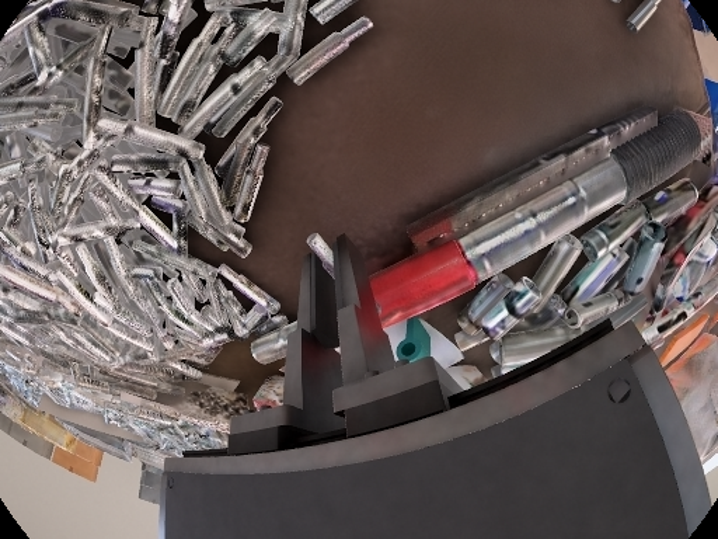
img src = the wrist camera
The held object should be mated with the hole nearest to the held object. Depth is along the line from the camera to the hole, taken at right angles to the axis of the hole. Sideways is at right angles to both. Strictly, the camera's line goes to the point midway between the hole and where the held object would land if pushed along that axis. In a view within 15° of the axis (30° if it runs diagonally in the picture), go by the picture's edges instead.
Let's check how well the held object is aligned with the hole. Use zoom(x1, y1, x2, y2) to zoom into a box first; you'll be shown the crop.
zoom(300, 240, 450, 390)
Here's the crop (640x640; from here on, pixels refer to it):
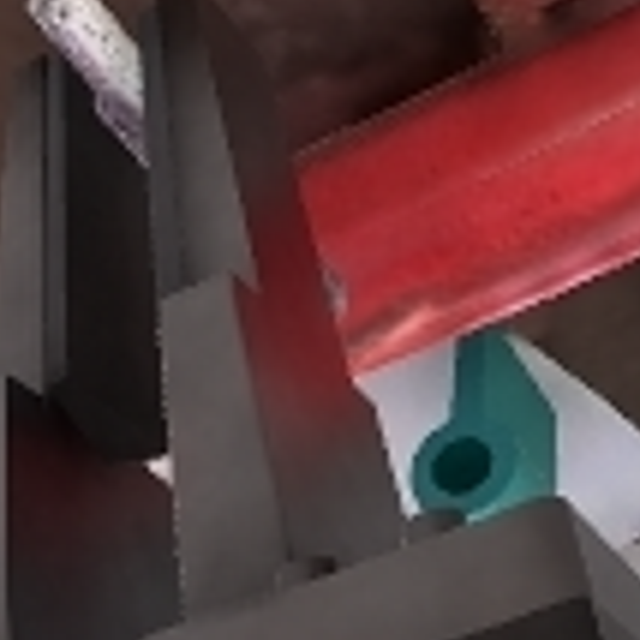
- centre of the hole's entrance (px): (462, 465)
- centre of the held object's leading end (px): (317, 307)
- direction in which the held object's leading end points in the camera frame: [0.50, 0.64, 0.58]
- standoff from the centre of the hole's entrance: 48.2 mm
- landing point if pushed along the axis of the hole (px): (460, 478)
